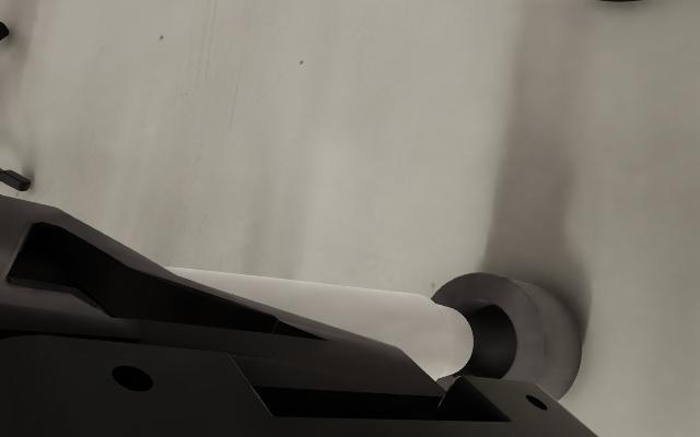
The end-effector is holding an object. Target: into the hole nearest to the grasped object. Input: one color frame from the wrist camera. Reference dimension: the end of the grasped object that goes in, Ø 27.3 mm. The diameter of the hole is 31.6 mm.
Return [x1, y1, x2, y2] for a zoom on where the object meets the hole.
[340, 230, 540, 430]
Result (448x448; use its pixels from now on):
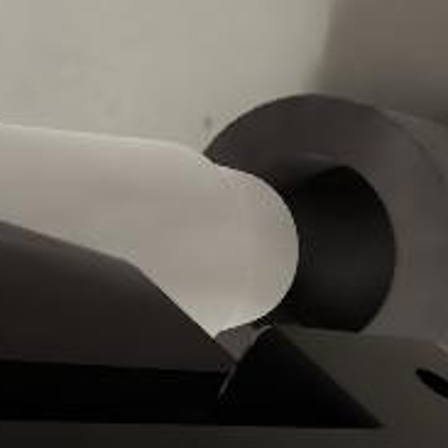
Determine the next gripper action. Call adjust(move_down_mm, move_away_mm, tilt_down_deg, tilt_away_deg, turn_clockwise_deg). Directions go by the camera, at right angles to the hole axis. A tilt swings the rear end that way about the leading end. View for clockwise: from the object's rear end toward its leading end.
adjust(-0.4, -5.8, -3, 0, 0)
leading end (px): (233, 246)
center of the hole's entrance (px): (305, 251)
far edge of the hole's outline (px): (221, 243)
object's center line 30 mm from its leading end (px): (130, 248)
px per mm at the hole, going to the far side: 5.5
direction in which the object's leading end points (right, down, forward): [0.60, 0.13, 0.79]
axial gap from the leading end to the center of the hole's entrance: 13.5 mm
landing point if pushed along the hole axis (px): (273, 250)
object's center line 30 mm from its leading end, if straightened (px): (130, 236)
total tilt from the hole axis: 3°
